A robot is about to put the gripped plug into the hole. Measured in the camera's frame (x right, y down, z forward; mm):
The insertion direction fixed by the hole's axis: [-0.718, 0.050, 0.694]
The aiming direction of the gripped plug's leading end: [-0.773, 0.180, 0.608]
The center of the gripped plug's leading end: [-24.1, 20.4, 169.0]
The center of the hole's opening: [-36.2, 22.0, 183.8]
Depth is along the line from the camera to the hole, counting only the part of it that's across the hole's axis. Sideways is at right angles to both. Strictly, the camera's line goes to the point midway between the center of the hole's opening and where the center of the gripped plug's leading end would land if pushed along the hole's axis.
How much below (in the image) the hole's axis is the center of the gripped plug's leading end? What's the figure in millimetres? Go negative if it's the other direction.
-0.4

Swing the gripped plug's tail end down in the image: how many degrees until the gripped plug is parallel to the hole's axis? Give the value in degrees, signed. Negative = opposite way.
8

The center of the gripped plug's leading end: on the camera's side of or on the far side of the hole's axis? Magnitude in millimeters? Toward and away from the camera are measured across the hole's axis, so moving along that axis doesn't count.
camera's side, 2.3 mm

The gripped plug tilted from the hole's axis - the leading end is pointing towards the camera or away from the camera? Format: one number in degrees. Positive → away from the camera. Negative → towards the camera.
-5
